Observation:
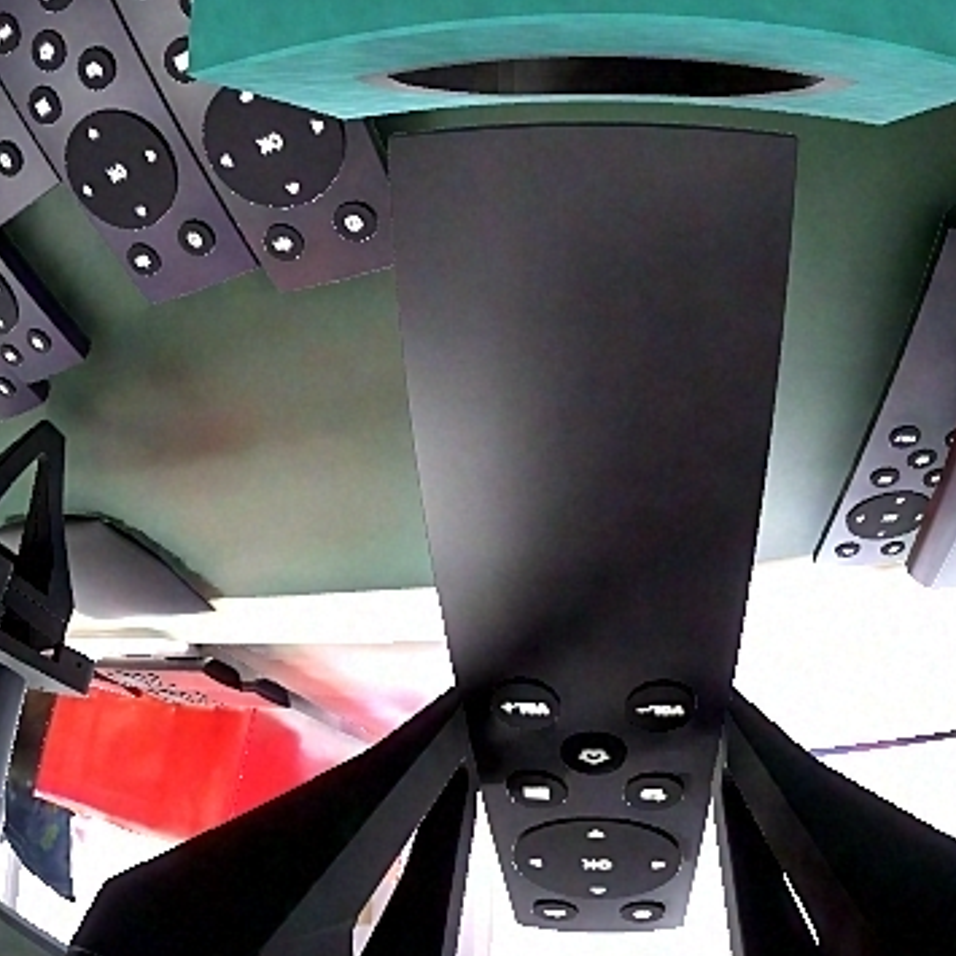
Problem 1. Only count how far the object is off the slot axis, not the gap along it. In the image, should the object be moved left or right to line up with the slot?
Right

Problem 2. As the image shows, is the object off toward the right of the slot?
No

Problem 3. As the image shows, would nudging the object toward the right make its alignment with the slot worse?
No

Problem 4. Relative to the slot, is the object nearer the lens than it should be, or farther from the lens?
Nearer

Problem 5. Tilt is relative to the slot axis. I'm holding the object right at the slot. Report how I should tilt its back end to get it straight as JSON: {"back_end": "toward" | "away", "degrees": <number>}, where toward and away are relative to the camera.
{"back_end": "toward", "degrees": 5}

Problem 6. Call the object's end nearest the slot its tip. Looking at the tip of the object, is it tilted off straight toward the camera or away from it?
Toward
